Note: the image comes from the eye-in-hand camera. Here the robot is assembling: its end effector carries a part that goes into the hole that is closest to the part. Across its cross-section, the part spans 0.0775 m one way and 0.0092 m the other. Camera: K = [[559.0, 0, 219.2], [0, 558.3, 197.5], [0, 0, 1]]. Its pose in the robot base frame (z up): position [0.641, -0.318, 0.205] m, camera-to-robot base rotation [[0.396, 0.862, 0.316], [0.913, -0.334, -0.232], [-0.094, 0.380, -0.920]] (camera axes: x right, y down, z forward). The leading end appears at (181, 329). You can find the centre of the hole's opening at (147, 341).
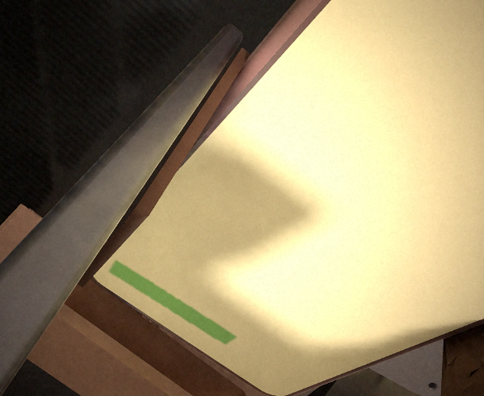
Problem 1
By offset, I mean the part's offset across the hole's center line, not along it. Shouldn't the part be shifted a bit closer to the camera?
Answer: Yes
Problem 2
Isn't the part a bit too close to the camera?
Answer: No
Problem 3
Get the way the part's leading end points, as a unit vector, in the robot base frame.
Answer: [0.44, -0.80, -0.42]
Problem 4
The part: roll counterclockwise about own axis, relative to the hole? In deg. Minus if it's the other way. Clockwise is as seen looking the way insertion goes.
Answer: 1
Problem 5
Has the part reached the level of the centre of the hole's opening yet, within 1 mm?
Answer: no
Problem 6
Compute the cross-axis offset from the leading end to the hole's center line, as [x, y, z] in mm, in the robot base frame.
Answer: [-4.4, -3.3, 3.4]
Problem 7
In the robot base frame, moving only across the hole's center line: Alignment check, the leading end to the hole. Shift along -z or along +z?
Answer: +z
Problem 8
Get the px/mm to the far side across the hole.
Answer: 2.6
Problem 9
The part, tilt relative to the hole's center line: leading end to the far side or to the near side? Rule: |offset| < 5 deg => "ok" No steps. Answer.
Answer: far side
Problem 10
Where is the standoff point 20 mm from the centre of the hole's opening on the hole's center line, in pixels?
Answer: (182, 315)
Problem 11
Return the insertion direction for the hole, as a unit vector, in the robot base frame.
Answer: [0.42, -0.86, -0.29]
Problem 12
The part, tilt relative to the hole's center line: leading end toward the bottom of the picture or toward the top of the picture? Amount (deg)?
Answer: 1 deg up
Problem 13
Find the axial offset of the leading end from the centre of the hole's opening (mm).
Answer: 10.1
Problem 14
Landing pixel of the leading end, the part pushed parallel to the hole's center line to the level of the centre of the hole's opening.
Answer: (164, 342)
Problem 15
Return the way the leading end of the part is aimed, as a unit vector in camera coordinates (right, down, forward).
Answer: [-0.52, 0.48, 0.71]
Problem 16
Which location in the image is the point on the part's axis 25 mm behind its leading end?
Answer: (223, 301)
